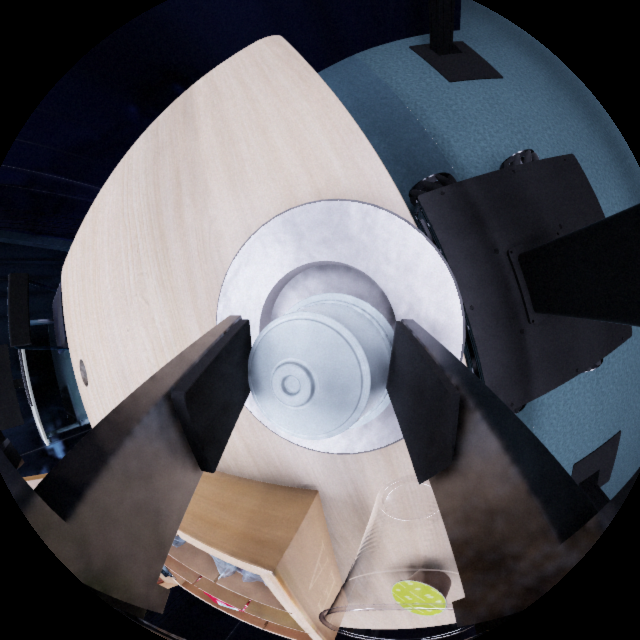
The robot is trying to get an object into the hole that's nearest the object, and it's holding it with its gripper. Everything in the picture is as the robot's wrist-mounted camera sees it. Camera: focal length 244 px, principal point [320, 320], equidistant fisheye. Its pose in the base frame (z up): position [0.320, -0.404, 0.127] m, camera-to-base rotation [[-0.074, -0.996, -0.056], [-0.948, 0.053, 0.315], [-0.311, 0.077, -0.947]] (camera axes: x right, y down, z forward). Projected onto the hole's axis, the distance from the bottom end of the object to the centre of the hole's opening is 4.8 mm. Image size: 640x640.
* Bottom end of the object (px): [330, 363]
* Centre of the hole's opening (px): [322, 334]
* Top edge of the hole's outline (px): [322, 260]
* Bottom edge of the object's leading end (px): [328, 427]
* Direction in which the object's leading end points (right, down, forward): [0.32, 0.01, 0.95]
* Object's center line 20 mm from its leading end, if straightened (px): [313, 379]
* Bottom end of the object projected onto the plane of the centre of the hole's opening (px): [333, 360]
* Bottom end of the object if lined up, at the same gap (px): [318, 336]
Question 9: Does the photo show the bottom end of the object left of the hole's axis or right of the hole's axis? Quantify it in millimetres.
5 mm right
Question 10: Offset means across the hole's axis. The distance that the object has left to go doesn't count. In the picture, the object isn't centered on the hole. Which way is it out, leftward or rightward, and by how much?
Rightward, 5 mm
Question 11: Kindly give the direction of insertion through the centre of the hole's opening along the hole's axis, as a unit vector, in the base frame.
[0.00, 0.00, -1.00]
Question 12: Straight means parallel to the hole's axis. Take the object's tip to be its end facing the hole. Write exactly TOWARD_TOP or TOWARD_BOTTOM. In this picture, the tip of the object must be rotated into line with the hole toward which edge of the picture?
TOWARD_TOP
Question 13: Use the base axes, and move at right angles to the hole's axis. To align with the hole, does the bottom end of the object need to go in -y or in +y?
+y
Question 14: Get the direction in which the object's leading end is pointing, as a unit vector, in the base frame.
[-0.09, 0.00, -1.00]
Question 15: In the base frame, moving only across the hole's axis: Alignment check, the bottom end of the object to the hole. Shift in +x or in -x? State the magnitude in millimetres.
11 mm +x
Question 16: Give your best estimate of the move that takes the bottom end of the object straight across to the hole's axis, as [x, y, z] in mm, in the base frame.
[10.8, 4.1, 0.0]
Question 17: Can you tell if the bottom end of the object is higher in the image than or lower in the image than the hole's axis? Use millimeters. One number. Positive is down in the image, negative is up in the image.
10
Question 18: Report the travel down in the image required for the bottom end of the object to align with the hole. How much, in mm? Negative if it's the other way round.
-10
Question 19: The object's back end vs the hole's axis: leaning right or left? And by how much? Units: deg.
1 deg left
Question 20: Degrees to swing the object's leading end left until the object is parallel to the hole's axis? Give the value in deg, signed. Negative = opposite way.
1
